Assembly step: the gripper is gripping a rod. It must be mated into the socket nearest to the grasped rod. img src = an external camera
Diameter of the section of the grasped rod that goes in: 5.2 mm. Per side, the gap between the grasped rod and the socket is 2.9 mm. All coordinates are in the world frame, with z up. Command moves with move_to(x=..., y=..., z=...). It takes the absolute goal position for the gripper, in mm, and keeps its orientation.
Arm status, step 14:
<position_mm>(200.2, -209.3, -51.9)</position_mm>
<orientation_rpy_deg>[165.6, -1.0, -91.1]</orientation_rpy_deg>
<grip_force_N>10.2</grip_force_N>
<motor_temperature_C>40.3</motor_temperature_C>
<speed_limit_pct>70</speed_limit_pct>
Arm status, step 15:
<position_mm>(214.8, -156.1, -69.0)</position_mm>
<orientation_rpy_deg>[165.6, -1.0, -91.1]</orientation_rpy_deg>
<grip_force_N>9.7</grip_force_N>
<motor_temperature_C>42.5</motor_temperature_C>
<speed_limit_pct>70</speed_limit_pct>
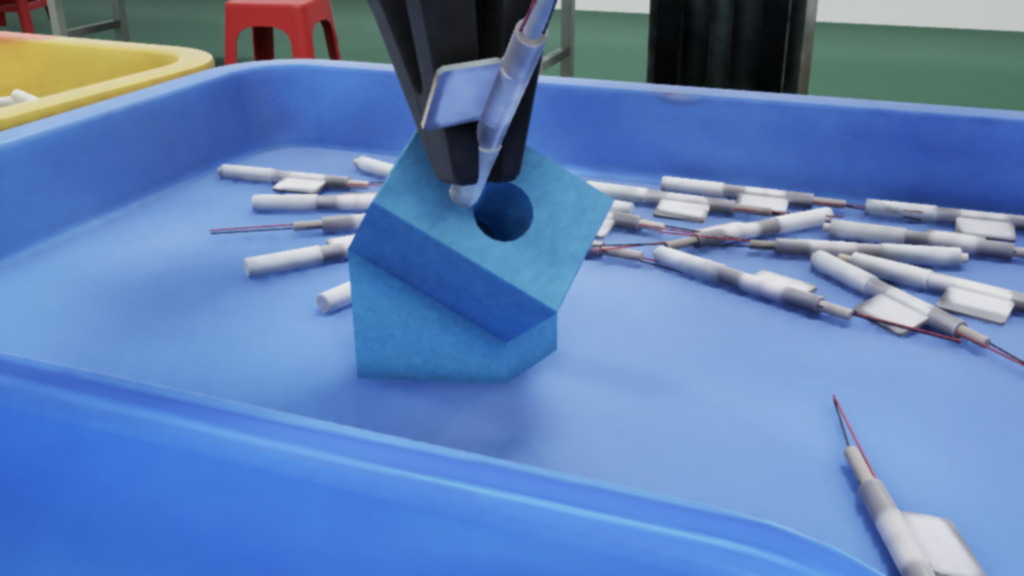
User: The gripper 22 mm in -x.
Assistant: move_to(x=192.8, y=-156.1, z=-69.0)
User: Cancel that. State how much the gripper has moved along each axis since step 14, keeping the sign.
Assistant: (14.6, 53.2, -17.1)
